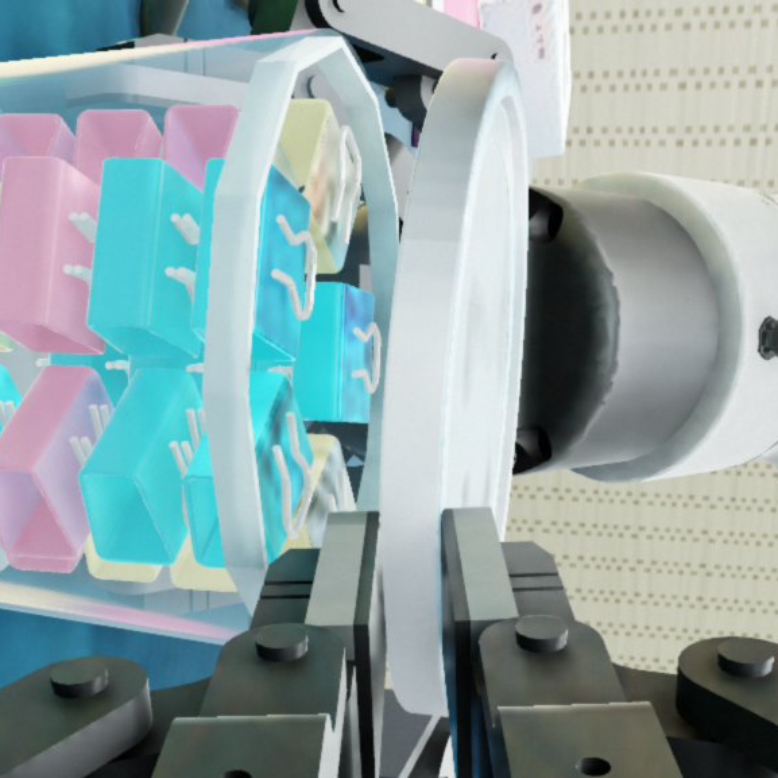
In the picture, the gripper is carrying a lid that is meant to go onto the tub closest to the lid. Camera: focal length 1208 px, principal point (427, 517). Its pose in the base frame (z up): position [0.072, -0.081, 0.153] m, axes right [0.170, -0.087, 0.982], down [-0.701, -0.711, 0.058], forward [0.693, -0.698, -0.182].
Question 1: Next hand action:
Tilt the lid's back end 2 degrees toward the top of the picture, pivoting on its leading end. Move the lid 5.8 mm toward the top of the picture and 6.5 mm to the near side. Then slide it straight on.

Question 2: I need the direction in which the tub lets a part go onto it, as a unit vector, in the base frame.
[0.00, 0.00, -1.00]

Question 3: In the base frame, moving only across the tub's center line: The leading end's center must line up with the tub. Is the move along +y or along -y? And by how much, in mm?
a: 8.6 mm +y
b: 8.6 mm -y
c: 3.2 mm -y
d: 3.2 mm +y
a

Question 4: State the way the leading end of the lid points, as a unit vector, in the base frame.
[0.00, 0.04, -1.00]

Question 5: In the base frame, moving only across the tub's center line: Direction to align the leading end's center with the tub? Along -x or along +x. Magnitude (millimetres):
-x, 1.5 mm
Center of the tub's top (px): (344, 355)
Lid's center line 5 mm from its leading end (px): (474, 397)
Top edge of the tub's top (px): (353, 46)
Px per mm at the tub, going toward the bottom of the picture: 6.2
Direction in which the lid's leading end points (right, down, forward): [-0.98, -0.09, 0.15]

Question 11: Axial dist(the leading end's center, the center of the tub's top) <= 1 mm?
No
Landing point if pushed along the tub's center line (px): (353, 391)
